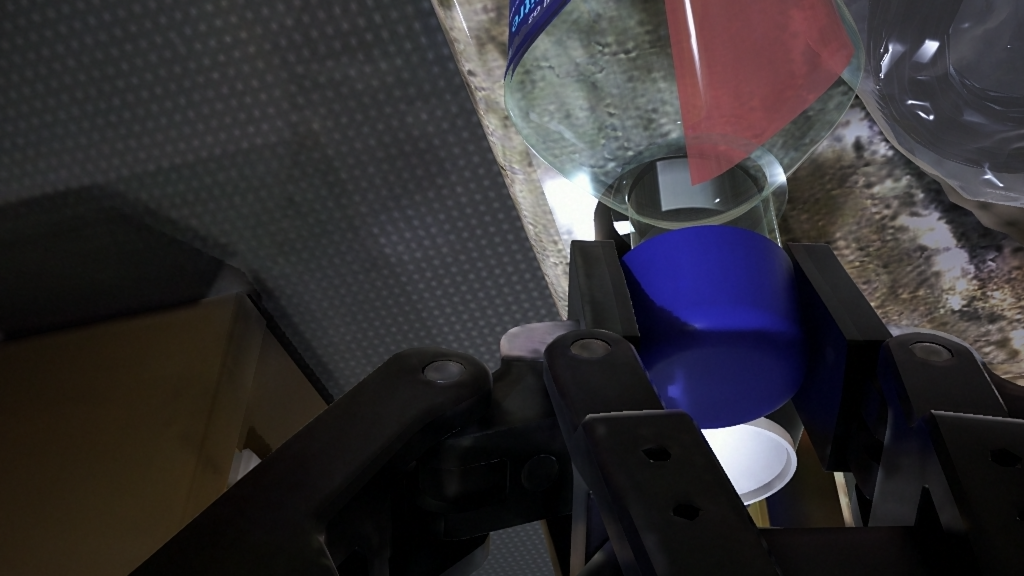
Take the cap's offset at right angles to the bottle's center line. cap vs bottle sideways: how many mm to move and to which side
2.1 mm, right
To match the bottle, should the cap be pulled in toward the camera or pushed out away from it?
Pushed out
